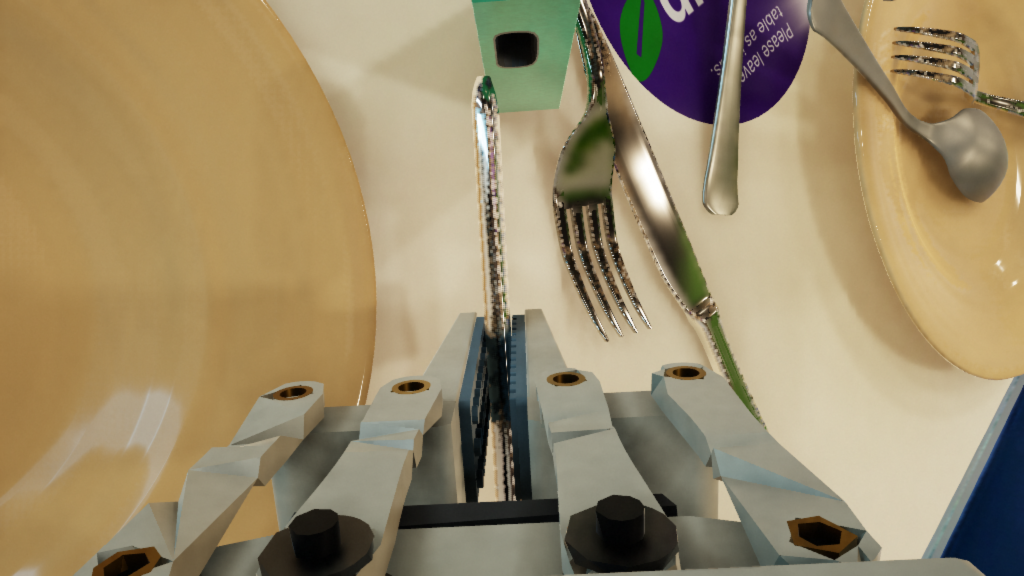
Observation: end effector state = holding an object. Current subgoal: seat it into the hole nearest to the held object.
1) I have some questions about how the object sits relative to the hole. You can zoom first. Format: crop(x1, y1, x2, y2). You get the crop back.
crop(310, 0, 740, 430)
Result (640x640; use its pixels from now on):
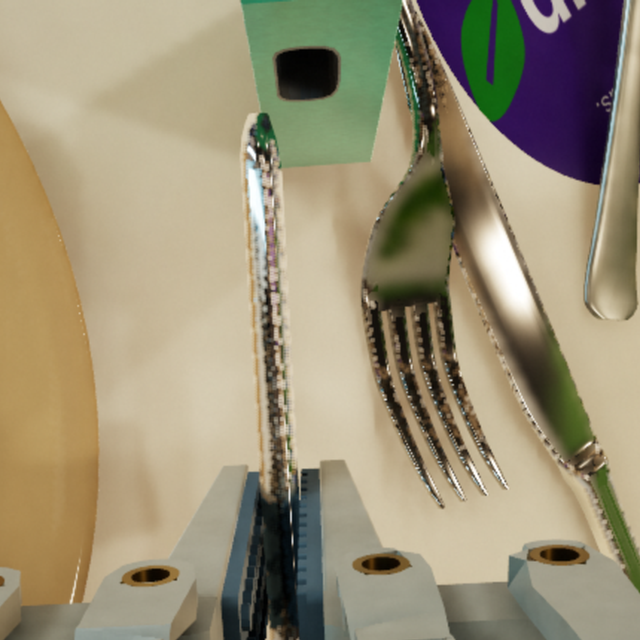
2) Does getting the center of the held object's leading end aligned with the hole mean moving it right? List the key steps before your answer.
Leading end at (259, 119), hole at (307, 75)
Gap along the axis ≈ 7.0 mm
Pushed straight in, it lands at (256, 73)
Its miss has a component of 50.8 px left
Scale that way ≈ 6.55 px/mm
Offset = 50.8 / 6.55 = 7.8 mm
=> Yes
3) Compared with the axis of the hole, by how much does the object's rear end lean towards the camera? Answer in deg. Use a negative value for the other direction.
-1
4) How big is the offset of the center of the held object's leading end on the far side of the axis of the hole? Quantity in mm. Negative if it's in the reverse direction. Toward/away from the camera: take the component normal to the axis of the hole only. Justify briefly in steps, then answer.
Leading end at (259, 119), hole at (307, 75)
Gap along the axis ≈ 7.0 mm
Pushed straight in, it lands at (256, 73)
Its miss has a component of 5.8 px closer to the camera
Scale that way ≈ 2.24 px/mm
Offset = 5.8 / 2.24 = 2.6 mm
=> -2.6
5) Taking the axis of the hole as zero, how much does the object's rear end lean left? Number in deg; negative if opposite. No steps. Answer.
1
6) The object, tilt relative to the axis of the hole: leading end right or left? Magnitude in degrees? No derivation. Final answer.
1° right
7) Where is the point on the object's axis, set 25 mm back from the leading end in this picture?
(268, 284)
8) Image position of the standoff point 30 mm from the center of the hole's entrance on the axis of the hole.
(320, 270)
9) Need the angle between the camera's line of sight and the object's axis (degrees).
74
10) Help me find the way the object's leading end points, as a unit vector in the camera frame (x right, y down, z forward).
[-0.05, -1.00, -0.01]
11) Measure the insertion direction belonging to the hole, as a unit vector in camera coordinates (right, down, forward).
[-0.07, -1.00, 0.00]
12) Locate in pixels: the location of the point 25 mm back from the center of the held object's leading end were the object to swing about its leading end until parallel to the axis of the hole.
(270, 284)
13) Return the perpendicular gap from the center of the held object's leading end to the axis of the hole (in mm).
8.2
